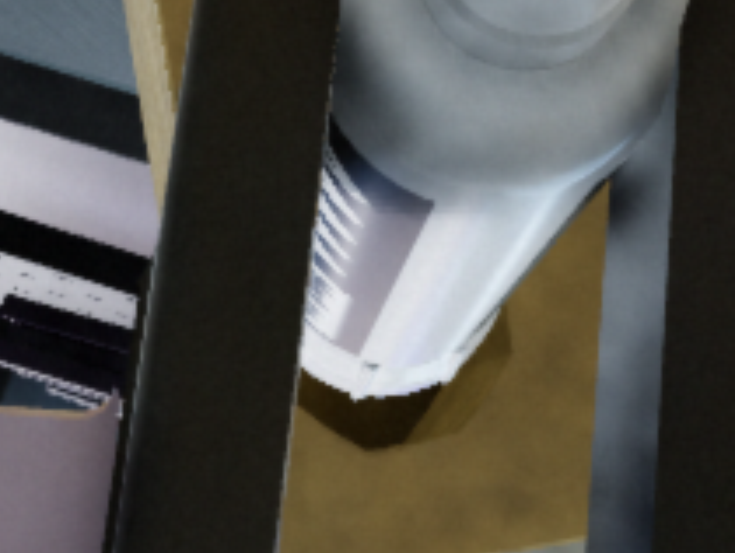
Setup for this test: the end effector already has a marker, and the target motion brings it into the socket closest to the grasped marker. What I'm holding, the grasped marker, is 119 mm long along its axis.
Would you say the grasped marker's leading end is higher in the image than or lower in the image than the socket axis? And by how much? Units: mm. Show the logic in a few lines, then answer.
Leading end at [379, 280], socket at [391, 327]
Gap along the axis ≈ 35.7 mm
Pushed straight in, it lands at [323, 315]
Its miss has a component of 10.4 px toward the top of the picture
Scale that way ≈ 10.46 px/mm
Offset = 10.4 / 10.46 = 1.0 mm
=> higher, 1.0 mm
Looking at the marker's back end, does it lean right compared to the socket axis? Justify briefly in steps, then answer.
Leading end at [379, 280]
50 mm back along its center line: [436, 160]
If it were straight, that would be at [504, 201]
The difference has a component of 67.0 px left
At about 16.23 px/mm, that's 67.0 / 16.23 = 4.1 mm
Its back end leans asin(4.1 / 50) = 5° that way, so its leading end points right
=> no
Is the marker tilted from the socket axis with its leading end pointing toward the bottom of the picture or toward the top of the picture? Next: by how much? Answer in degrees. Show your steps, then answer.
Leading end at [379, 280]
50 mm back along its center line: [436, 160]
If it were straight, that would be at [504, 201]
The difference has a component of 39.8 px toward the top of the picture
At about 16.37 px/mm, that's 39.8 / 16.37 = 2.4 mm
Its back end leans asin(2.4 / 50) = 3° that way, so its leading end points toward the bottom of the picture
=> down, 3°
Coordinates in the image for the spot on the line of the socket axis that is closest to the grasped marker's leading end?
[459, 293]
